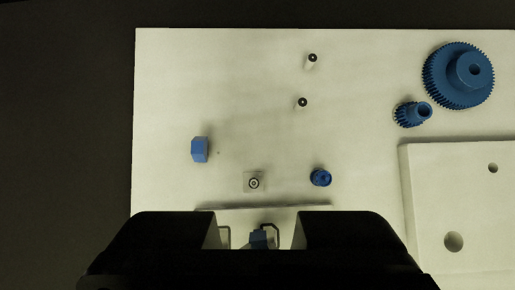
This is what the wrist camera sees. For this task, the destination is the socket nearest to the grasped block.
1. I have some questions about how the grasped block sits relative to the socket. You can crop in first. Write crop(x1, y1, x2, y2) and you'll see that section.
crop(220, 190, 320, 290)
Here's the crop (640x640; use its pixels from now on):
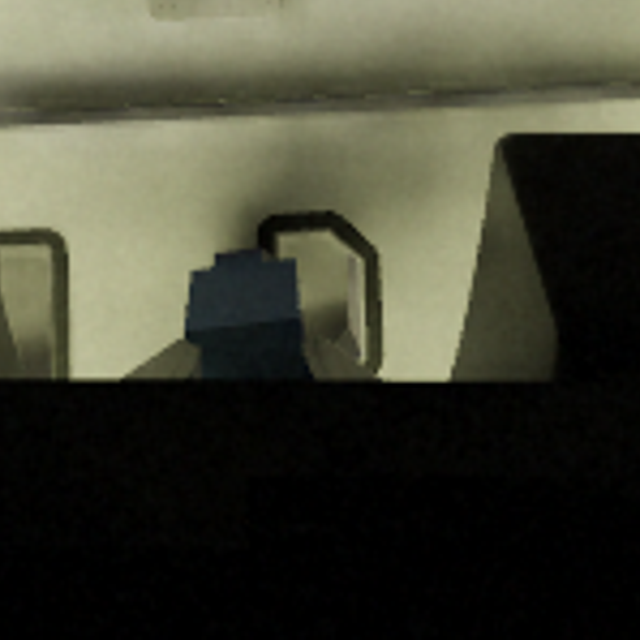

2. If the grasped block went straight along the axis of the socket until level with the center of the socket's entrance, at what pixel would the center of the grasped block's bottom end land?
(252, 307)

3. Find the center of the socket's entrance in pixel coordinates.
(320, 311)

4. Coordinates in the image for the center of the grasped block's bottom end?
(254, 316)

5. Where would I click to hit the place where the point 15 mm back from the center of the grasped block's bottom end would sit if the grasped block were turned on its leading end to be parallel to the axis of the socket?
(263, 358)

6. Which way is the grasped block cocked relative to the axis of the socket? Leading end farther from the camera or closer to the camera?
Closer

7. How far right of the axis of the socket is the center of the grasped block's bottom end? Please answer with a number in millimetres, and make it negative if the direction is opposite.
-8.0

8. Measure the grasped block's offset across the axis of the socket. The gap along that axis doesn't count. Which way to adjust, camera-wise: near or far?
Far.

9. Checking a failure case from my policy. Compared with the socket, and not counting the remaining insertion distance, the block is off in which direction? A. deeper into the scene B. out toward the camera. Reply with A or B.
B

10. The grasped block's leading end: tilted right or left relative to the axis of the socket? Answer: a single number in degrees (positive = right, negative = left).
5

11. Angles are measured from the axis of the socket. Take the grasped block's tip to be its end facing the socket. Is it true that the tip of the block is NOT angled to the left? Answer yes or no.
yes

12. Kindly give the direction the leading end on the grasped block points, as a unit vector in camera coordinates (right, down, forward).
[0.01, 0.01, 1.00]
